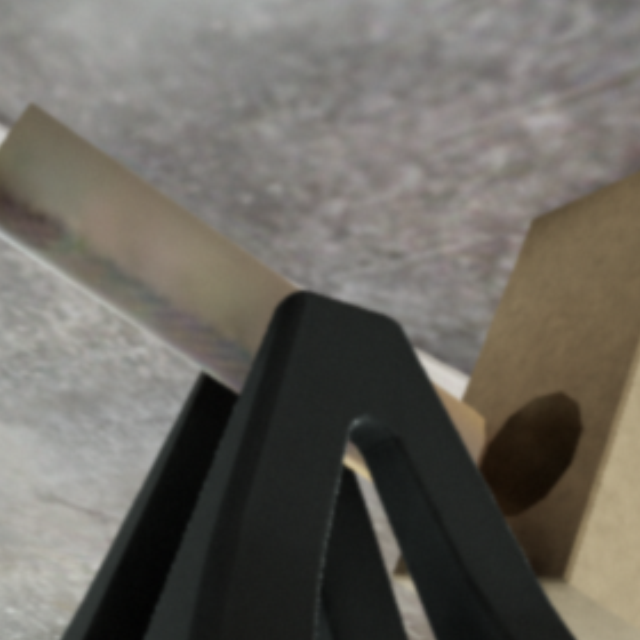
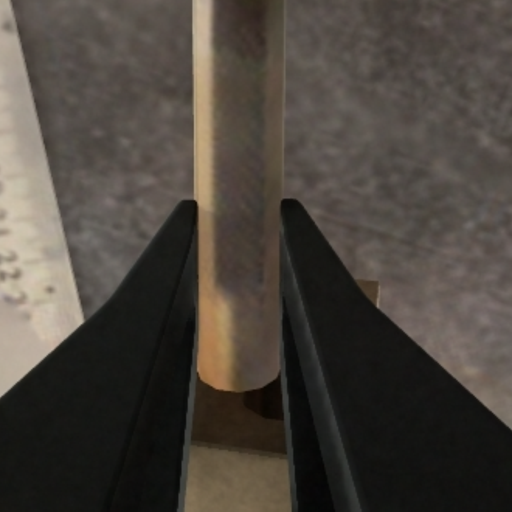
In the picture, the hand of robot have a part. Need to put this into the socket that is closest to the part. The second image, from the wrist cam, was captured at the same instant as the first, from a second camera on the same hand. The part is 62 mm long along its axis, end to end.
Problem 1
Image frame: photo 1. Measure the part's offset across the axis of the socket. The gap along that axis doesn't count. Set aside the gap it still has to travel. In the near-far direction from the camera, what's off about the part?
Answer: It's too far from the camera.
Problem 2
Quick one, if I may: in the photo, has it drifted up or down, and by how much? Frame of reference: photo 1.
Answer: Down, 5.8 mm
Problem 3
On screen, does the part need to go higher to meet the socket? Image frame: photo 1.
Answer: Yes
